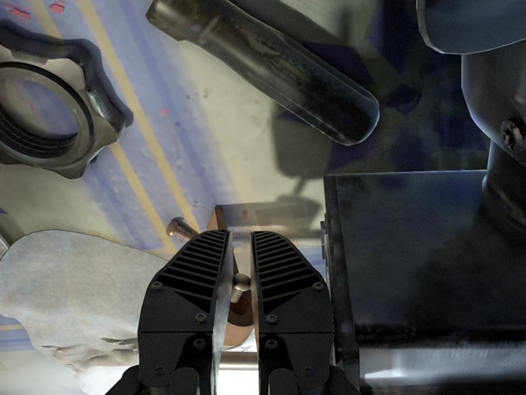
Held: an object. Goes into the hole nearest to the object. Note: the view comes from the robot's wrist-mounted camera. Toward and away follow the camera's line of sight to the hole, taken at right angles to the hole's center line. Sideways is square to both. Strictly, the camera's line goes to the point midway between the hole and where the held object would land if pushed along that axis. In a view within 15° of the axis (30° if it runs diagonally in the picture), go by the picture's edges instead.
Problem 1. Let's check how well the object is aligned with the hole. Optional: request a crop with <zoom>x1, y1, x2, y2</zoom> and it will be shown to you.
<zoom>190, 250, 290, 350</zoom>
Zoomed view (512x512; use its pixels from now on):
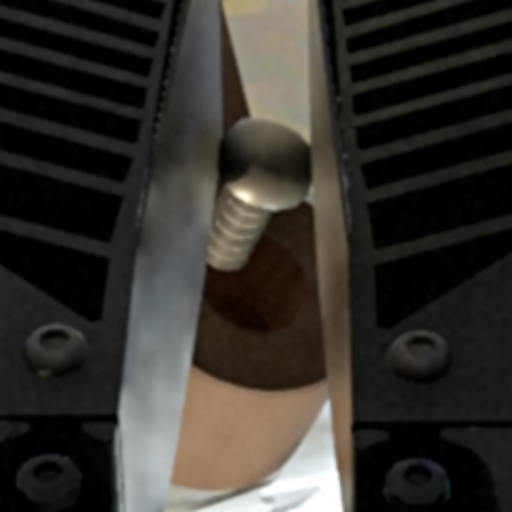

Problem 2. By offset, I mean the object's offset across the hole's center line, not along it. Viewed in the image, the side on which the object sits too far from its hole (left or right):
Left

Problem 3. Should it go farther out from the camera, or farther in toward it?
Farther out from the camera, 1.8 mm.

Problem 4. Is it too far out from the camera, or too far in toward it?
Too far in toward the camera, 1.8 mm.

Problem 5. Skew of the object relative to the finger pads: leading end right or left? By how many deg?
left, 19.5°

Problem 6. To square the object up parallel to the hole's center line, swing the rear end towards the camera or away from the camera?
towards

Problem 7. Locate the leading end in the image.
(215, 262)

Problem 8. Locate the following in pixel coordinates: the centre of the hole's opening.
(252, 281)

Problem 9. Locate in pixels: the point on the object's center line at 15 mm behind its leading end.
(274, 147)

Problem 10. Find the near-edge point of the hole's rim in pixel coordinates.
(229, 324)

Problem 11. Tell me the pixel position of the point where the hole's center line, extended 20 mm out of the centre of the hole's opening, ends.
(329, 142)

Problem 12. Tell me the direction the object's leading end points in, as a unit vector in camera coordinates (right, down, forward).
[-0.35, 0.72, 0.60]

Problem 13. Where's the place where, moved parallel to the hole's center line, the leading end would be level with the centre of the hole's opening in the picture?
(207, 276)

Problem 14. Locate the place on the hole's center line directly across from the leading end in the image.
(260, 267)
